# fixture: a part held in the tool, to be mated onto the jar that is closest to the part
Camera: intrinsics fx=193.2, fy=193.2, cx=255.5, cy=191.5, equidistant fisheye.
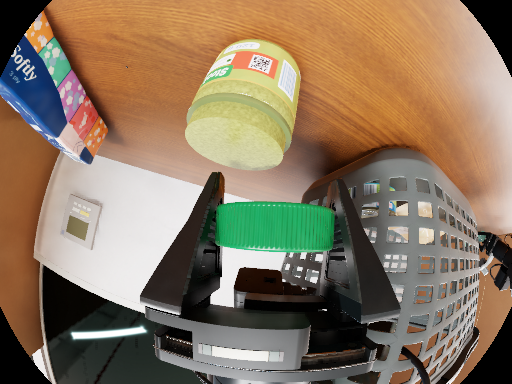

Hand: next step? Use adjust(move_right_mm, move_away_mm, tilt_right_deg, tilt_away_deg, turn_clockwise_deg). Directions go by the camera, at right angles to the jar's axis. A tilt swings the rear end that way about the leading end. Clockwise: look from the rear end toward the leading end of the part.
adjust(-32.0, -6.7, -9, -3, 0)
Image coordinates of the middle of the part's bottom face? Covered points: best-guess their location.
[275, 211]
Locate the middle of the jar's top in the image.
[232, 149]
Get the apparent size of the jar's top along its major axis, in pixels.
101 px
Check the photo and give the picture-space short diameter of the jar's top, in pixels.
47 px
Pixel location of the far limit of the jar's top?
[233, 168]
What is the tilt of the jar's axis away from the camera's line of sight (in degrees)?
63.3°
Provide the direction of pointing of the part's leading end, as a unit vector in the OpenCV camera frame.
[0.06, -0.97, 0.22]
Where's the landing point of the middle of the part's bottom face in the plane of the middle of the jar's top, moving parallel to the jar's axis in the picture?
[283, 166]
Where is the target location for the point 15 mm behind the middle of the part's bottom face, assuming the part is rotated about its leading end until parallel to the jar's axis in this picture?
[270, 237]
